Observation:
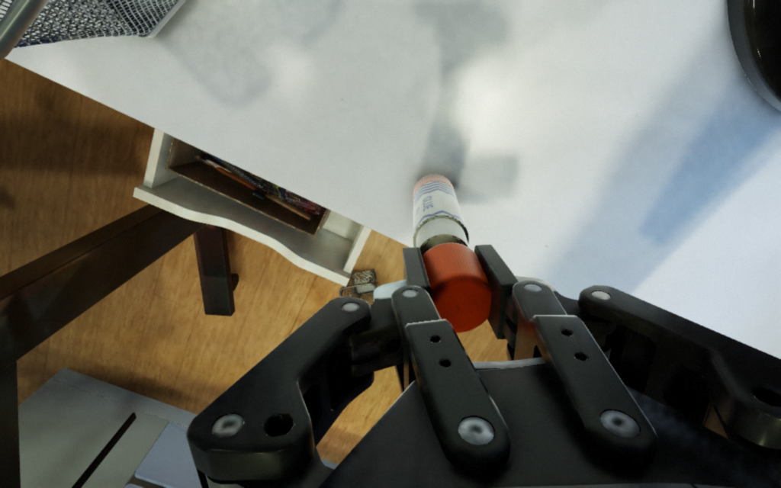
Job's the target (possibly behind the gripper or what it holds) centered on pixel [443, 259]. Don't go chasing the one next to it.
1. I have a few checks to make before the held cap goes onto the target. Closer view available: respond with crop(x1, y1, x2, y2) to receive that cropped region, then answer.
crop(390, 210, 510, 330)
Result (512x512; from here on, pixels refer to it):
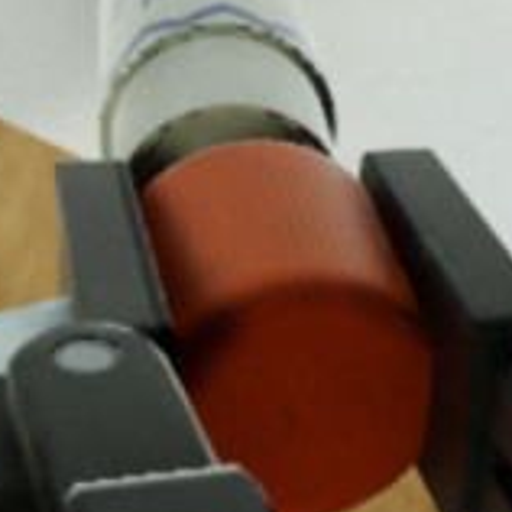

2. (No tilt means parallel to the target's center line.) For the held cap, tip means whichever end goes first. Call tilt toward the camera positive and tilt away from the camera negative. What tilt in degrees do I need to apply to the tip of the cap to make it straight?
-6°

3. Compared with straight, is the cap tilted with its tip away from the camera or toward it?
It's tilted with its tip toward the camera.

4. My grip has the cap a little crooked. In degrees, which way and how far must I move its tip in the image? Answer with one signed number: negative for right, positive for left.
-5°

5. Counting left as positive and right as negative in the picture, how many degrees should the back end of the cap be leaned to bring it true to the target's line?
5°

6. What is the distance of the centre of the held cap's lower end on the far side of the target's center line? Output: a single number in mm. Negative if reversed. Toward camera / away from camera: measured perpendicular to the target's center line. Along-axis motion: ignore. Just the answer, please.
2.4

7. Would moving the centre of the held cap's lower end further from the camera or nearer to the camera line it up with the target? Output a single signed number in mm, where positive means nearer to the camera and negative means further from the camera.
2.4
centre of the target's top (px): [229, 210]
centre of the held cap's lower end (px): [246, 259]
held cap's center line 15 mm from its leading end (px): [275, 348]
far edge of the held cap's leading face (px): [262, 368]
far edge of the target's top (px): [245, 311]
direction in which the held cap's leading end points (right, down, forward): [-0.05, -0.48, 0.87]
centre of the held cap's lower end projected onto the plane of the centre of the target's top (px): [241, 230]
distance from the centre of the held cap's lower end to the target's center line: 2.6 mm
